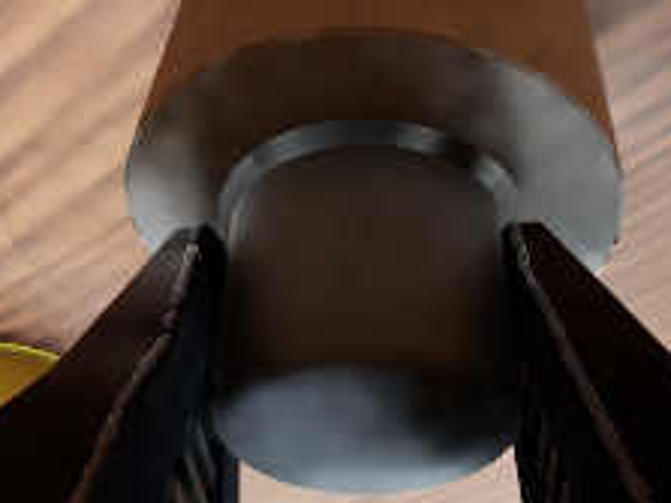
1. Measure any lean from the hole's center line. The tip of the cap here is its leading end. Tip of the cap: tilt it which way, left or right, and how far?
3.2° to the right

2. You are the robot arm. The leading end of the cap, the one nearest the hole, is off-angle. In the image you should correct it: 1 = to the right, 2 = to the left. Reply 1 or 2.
1
